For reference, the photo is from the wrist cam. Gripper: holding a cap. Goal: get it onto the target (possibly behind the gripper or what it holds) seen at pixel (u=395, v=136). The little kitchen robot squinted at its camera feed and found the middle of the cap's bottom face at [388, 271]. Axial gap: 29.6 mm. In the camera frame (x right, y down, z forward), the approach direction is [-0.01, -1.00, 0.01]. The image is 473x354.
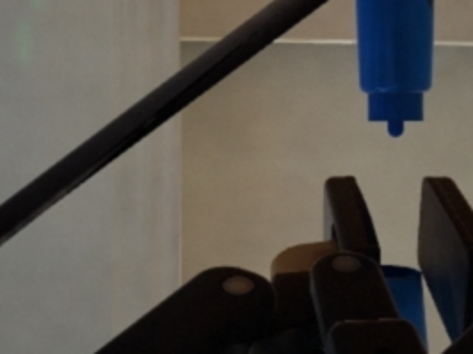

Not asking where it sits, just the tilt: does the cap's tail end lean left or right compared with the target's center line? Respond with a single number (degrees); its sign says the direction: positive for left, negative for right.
0

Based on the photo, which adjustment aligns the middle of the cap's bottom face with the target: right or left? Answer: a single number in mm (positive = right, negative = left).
1.9

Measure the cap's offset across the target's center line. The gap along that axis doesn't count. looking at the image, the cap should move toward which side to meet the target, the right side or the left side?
the right side

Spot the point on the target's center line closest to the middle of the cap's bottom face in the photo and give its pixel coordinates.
[397, 268]

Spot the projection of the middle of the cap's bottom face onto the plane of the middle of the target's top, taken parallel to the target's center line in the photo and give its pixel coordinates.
[387, 136]

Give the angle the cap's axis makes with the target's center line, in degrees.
0 degrees
